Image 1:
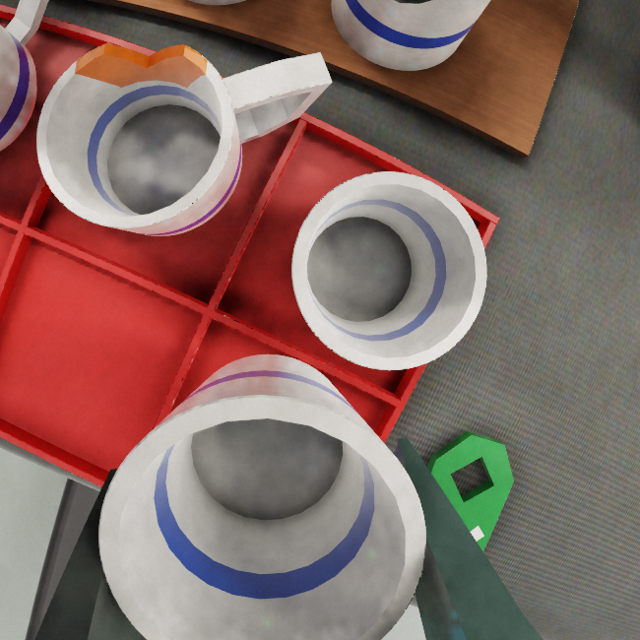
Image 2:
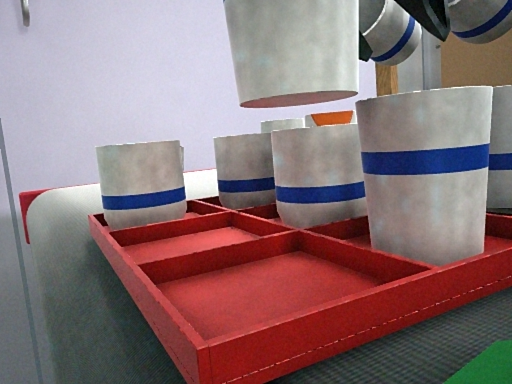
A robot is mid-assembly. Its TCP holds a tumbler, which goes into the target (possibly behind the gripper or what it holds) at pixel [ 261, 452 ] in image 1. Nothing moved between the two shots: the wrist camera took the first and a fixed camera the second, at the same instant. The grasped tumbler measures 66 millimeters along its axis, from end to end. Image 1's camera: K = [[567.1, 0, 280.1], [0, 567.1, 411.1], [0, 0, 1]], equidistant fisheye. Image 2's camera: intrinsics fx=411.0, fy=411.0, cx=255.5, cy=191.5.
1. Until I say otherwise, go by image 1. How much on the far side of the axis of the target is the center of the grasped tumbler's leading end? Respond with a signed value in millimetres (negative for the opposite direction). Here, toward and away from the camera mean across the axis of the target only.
-24

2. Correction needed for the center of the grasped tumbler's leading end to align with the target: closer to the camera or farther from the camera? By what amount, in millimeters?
24 mm farther

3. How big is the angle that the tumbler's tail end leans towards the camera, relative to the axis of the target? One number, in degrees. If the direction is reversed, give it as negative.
0
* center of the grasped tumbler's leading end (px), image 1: [267, 436]
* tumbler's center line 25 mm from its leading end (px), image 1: [265, 469]
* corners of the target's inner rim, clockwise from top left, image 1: [210, 317], [396, 406], [305, 569], [132, 494]
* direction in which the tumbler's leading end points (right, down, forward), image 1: [-0.01, -0.25, 0.97]
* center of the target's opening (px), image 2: [267, 266]
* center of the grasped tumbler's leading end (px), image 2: [297, 100]
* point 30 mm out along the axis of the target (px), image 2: [260, 181]
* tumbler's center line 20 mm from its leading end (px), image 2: [293, 45]
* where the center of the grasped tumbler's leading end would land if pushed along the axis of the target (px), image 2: [308, 249]
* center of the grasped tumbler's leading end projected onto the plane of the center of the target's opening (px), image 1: [268, 389]

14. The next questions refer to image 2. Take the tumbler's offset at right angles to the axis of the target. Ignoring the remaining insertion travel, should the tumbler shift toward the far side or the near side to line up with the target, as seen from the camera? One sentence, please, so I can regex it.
It should shift toward the near side.

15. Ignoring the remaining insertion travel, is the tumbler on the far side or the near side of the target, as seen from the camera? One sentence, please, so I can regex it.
It is on the far side.
